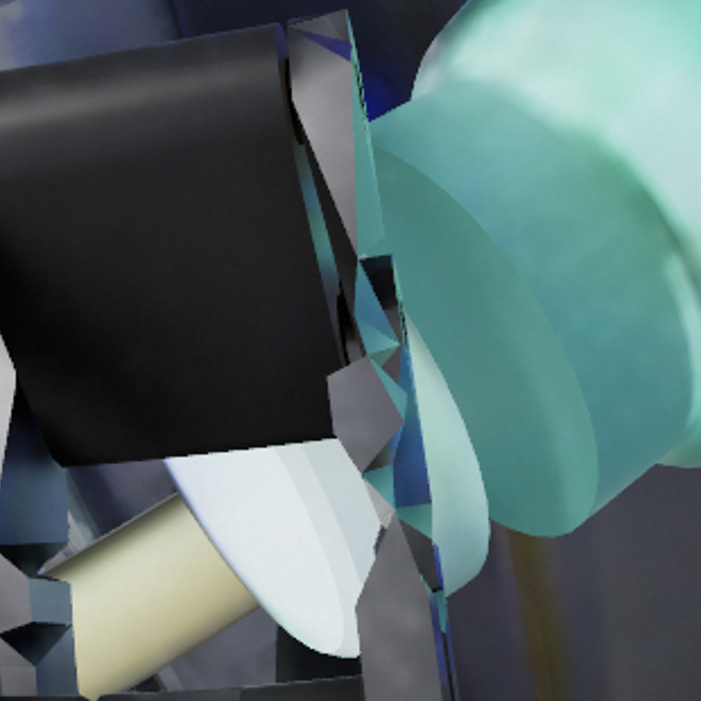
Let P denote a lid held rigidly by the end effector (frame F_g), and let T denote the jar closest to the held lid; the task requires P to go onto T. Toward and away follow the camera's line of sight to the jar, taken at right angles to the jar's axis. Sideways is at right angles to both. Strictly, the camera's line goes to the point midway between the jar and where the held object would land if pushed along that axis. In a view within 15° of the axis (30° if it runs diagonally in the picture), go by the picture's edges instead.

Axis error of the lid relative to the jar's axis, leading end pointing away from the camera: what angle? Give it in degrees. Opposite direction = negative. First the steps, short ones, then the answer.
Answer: Leading end at (327, 380)
10 mm back along its center line: (265, 414)
If it were straight, that would be at (266, 417)
The difference has a component of 0.4 px nearer to the camera
At about 1.91 px/mm, that's 0.4 / 1.91 = 0.2 mm
Its tail end leans asin(0.2 / 10) = 1° that way, so its leading end points further from the camera
Answer: 1
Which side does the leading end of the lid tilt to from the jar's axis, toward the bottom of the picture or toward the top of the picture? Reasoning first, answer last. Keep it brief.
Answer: Leading end at (327, 380)
10 mm back along its center line: (265, 414)
If it were straight, that would be at (266, 417)
The difference has a component of 2.4 px toward the top of the picture
At about 7.49 px/mm, that's 2.4 / 7.49 = 0.3 mm
Its tail end leans asin(0.3 / 10) = 2° that way, so its leading end points toward the bottom of the picture
Answer: Down
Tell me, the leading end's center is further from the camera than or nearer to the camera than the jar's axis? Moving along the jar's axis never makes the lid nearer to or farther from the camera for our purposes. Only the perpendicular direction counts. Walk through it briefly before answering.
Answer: Leading end at (327, 380), jar at (431, 349)
Gap along the axis ≈ 11.2 mm
Pushed straight on, it lands at (392, 339)
Its miss has a component of 27.5 px further from the camera
Scale that way ≈ 2.87 px/mm
Offset = 27.5 / 2.87 = 9.6 mm
Answer: Further
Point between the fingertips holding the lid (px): (310, 307)
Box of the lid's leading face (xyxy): [200, 155, 489, 584]
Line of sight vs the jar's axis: 67°
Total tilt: 2°
